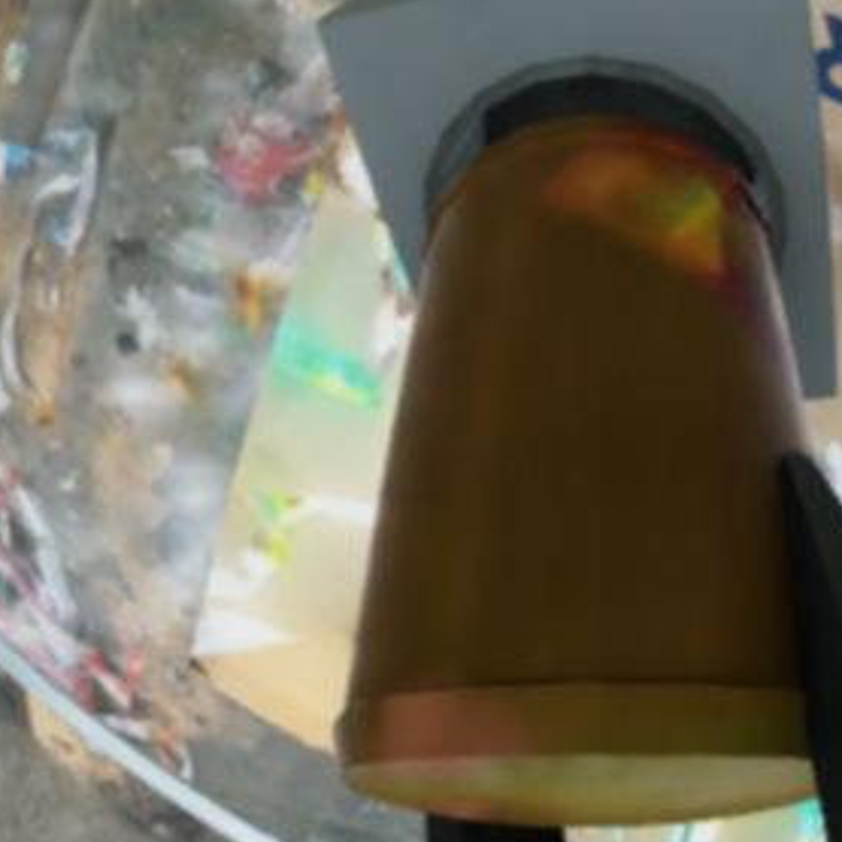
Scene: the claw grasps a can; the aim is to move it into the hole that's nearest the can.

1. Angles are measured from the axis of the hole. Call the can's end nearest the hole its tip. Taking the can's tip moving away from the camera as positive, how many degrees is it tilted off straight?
-8°
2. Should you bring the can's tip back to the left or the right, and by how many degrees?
The right, 9°
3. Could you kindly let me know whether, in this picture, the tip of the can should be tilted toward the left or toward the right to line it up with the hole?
The tip should be tilted toward the right.
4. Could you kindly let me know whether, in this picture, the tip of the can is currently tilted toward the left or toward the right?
The tip is tilted toward the left.
